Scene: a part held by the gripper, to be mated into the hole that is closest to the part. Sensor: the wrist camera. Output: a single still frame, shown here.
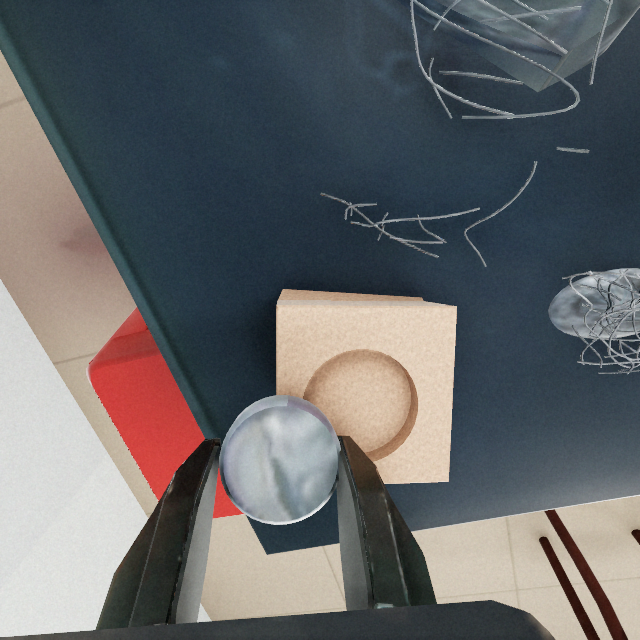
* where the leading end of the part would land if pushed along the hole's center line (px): (281, 445)

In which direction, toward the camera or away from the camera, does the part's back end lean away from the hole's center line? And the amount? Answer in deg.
toward, 8°

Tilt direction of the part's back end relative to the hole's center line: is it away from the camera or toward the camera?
toward
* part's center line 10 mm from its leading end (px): (281, 460)

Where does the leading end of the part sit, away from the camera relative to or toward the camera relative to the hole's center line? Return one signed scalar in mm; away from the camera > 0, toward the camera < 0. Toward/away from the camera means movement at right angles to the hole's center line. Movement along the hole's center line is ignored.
5.5
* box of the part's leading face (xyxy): [225, 394, 336, 507]
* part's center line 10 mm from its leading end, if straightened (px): (281, 464)
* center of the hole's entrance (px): (360, 407)

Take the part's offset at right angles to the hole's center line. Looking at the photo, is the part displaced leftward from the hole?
Yes

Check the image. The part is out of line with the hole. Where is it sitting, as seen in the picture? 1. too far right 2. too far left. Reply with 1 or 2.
2
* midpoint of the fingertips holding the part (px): (282, 440)
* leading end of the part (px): (281, 450)
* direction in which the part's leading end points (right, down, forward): [-0.09, 0.04, 1.00]
